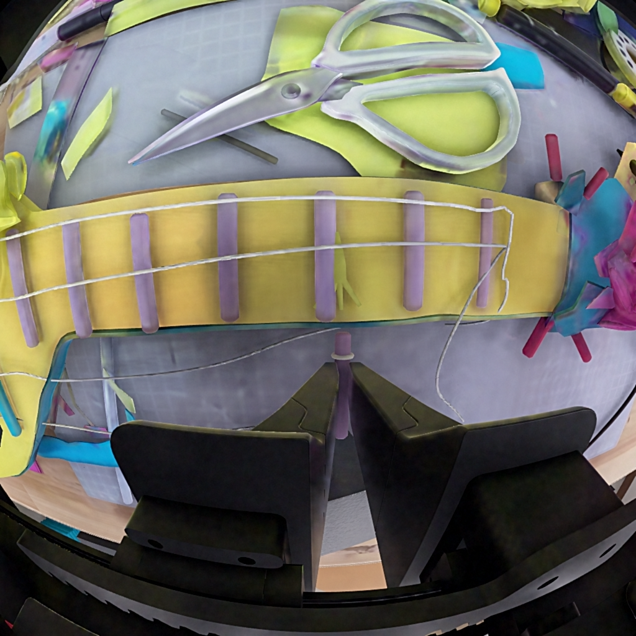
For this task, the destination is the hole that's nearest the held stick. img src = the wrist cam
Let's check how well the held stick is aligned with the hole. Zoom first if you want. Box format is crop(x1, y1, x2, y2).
crop(250, 340, 420, 510)
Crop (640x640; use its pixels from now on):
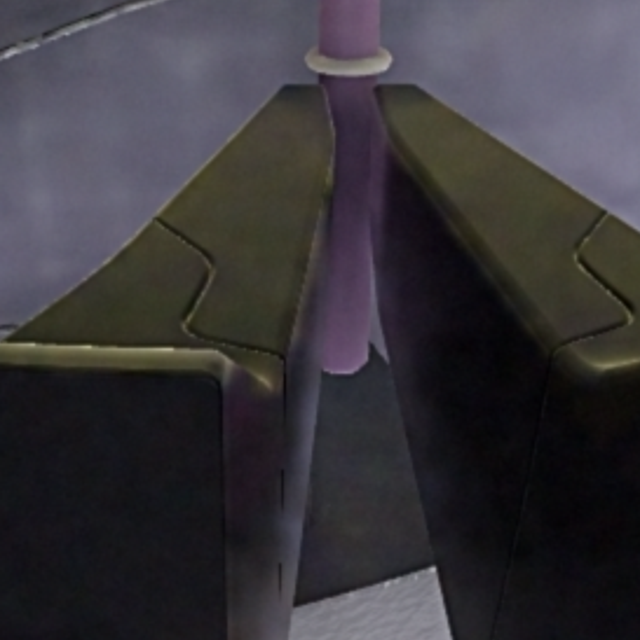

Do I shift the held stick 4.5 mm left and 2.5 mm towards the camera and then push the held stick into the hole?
No. Tilt the held stick's rear end 8° towards the camera, pivoting on its leading end. Then make that move, and slide it straight in.

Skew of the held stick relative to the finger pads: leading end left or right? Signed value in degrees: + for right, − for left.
0

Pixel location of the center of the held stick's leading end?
[339, 364]

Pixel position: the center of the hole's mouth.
[289, 504]

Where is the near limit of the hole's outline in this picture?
[287, 531]

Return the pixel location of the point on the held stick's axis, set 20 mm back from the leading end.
[345, 180]

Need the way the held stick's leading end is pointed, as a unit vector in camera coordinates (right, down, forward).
[0.00, 0.99, 0.13]

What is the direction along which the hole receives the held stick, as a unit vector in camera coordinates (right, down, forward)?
[-0.01, 0.97, 0.26]

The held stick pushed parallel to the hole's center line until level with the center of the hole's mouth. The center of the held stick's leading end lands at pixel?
[332, 490]

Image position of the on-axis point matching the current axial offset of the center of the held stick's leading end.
[294, 377]

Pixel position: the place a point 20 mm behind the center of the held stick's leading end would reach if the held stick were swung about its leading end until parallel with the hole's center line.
[348, 192]
